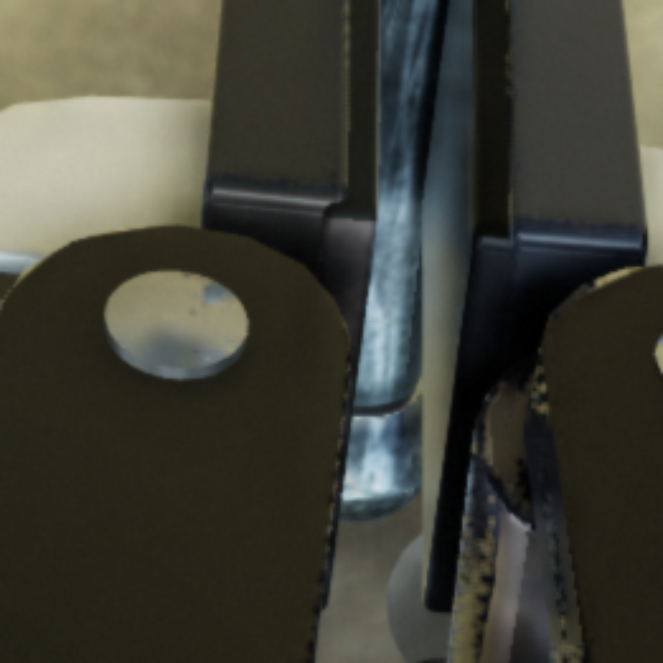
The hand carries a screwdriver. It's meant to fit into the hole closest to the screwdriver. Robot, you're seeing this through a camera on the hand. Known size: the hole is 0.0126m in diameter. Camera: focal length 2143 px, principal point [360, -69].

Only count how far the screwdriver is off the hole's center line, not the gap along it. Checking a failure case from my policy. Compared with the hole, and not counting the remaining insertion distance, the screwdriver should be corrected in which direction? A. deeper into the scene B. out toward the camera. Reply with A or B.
B
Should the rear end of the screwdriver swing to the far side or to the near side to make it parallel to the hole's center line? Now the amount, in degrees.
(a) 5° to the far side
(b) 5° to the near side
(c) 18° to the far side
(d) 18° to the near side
d
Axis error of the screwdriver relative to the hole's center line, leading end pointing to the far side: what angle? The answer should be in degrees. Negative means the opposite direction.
-18
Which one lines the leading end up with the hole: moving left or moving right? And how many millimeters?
10.2 mm right
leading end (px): [344, 477]
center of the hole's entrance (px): [493, 609]
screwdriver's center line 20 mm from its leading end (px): [381, 193]
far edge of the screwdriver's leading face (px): [360, 426]
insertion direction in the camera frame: [-0.10, 0.72, 0.69]
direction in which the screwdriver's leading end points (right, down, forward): [-0.10, 0.90, 0.43]
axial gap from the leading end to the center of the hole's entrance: 3.1 mm
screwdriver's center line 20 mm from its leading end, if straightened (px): [380, 271]
